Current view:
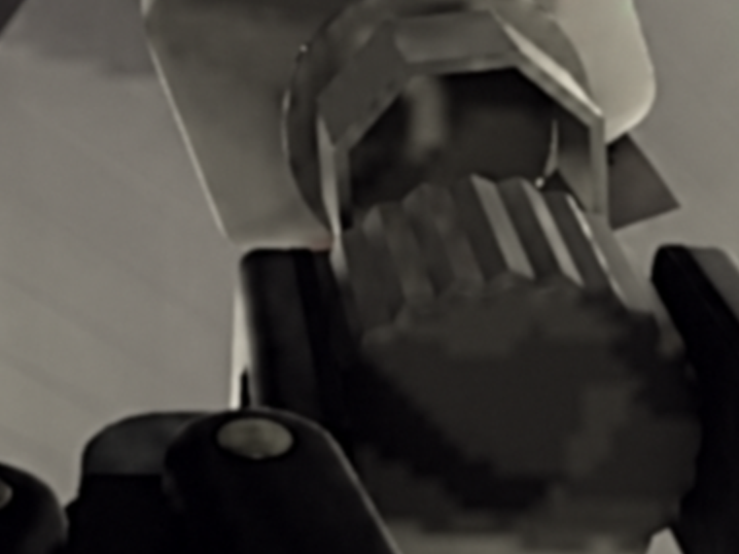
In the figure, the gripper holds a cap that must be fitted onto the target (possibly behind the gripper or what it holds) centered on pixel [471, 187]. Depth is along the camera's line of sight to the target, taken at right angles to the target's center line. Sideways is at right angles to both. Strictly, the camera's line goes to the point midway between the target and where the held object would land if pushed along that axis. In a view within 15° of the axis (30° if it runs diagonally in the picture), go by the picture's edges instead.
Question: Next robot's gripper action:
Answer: Swing the cap's rear end 4 degrees nearer to the camera, pivoting on its leading end. Move the cap 6 mm to the right and 9 mm nearer to the camera. Then push it straight on.
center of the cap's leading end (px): [470, 342]
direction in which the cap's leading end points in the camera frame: [0.00, -0.38, 0.92]
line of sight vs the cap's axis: 30 degrees
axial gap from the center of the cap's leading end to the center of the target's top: 12 mm
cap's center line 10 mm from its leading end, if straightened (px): [491, 390]
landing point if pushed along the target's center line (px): [447, 289]
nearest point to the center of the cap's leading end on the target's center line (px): [496, 234]
